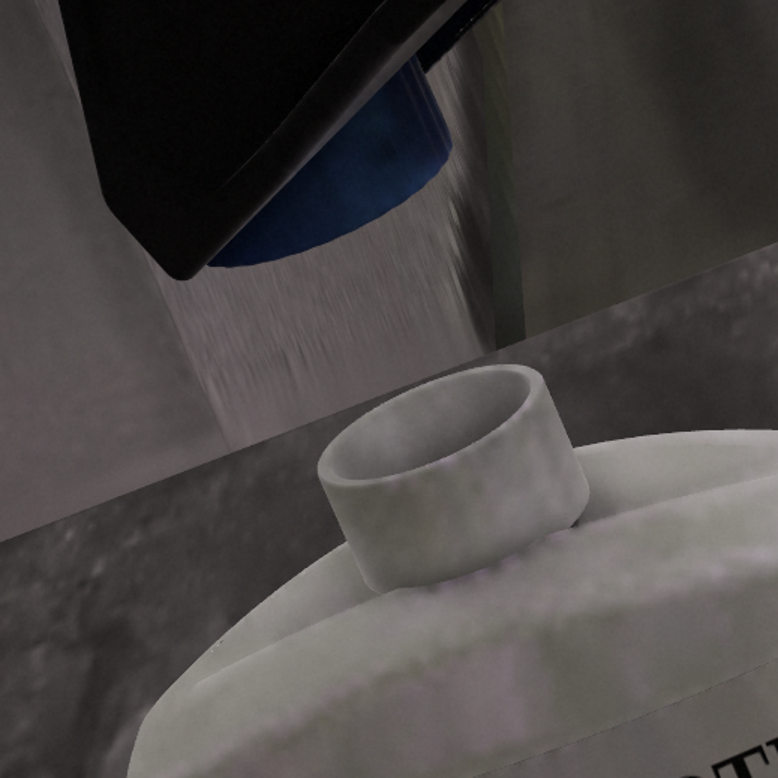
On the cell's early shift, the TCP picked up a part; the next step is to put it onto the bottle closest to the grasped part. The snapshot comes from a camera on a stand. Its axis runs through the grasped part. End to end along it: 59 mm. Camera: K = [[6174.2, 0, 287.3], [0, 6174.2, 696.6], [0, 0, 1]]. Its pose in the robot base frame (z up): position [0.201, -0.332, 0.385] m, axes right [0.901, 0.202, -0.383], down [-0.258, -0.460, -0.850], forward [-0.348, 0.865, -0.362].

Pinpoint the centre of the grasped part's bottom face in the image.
[322, 200]
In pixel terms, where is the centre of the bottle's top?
[429, 423]
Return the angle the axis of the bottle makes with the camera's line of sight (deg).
70.6 degrees
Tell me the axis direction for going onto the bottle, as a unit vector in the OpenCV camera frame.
[0.38, 0.85, 0.36]
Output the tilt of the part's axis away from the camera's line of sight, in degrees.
73.1 degrees
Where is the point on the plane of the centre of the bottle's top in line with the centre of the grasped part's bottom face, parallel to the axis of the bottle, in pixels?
[429, 446]
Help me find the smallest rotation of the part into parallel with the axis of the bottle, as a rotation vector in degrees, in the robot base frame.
[0, 0, 0]
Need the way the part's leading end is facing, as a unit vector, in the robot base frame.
[0.01, 0.00, -1.00]
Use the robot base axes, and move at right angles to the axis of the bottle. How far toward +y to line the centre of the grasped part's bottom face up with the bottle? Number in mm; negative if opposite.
+6.6
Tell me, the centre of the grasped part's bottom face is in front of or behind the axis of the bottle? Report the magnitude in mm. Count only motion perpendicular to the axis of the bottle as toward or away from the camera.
In front, 6.6 mm
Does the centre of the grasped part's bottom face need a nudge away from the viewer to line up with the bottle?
Yes
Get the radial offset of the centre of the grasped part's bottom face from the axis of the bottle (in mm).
6.7 mm
